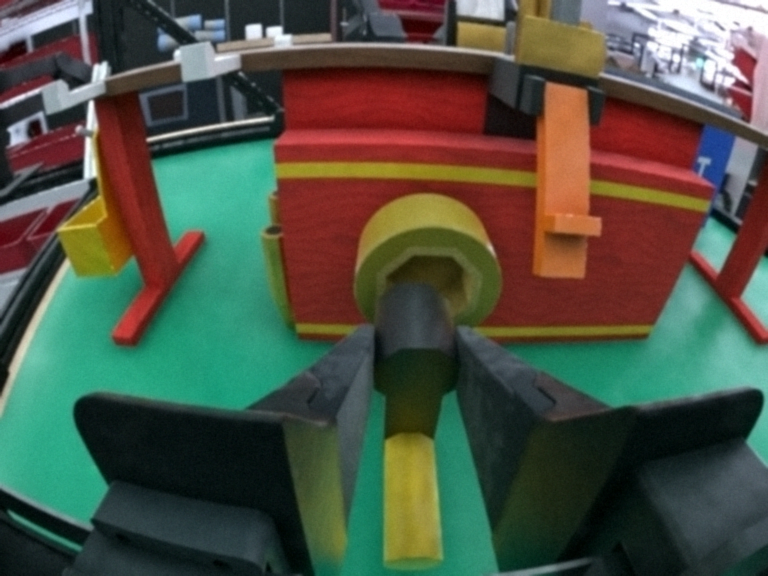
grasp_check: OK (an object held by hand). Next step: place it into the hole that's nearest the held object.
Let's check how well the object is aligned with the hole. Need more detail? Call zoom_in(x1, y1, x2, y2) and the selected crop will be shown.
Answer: zoom_in(190, 136, 630, 576)
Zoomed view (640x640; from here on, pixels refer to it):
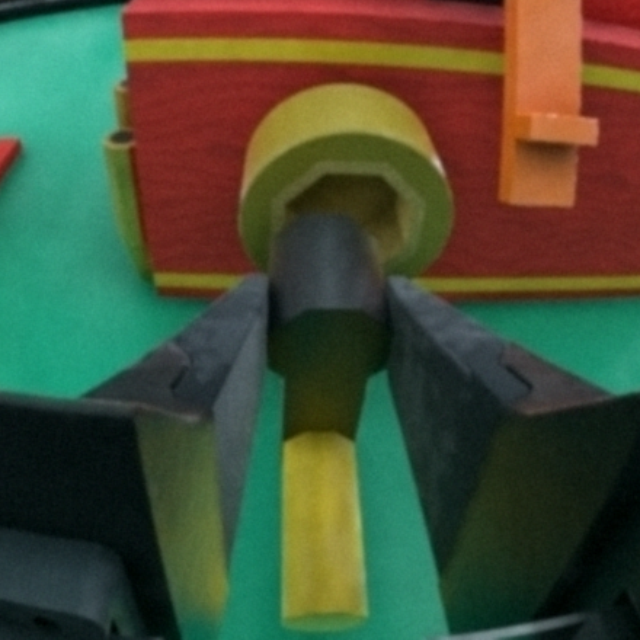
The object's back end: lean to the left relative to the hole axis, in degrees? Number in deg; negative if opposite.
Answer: -1
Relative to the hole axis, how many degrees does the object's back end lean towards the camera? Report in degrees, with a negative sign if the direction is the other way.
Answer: 1
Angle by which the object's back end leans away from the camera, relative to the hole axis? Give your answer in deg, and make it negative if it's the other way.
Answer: -1
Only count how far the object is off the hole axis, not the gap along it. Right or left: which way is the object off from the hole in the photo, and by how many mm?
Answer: Left, 6.1 mm
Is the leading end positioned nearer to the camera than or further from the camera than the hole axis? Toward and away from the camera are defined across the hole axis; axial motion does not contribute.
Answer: Further
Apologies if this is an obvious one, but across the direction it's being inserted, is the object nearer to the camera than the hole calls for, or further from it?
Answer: further
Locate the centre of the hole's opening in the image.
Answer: x=347, y=227
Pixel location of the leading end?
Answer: x=321, y=255
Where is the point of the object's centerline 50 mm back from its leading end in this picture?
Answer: x=337, y=468
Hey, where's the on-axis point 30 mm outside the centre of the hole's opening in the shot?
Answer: x=360, y=330
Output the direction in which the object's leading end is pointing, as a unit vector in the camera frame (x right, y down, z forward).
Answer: [0.00, -0.58, 0.81]
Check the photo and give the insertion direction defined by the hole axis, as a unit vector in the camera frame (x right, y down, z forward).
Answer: [0.01, -0.61, 0.80]
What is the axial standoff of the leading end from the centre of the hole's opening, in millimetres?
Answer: 7.0 mm
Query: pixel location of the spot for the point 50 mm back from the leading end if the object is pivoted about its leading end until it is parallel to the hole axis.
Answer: x=333, y=472
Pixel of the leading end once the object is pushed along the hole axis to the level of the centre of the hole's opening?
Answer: x=320, y=234
